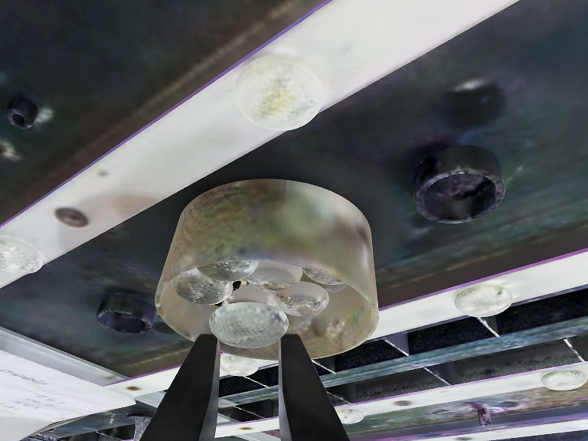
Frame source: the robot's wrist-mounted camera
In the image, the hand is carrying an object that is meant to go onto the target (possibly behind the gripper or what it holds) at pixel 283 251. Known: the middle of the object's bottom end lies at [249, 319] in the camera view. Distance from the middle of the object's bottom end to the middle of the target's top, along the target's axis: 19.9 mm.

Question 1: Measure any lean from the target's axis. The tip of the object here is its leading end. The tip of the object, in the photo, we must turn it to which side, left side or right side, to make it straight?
right

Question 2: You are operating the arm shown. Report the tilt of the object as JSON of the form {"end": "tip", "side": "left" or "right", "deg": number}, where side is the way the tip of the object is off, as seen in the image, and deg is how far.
{"end": "tip", "side": "left", "deg": 5}

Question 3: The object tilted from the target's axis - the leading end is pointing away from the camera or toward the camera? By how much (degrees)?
0°

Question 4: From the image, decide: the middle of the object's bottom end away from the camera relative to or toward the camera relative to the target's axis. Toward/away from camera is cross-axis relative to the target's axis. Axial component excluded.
toward

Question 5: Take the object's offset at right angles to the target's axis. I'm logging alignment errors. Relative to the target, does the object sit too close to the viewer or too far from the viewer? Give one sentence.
It sits too close to the viewer.

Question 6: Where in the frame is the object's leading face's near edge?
[250, 301]

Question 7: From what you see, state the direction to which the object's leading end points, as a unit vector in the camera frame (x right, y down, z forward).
[-0.02, -0.81, 0.59]

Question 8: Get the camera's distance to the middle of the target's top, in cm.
11.8 cm

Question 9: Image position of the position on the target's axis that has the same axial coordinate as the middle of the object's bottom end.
[275, 332]

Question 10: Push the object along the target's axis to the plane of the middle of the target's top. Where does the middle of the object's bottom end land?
[259, 237]
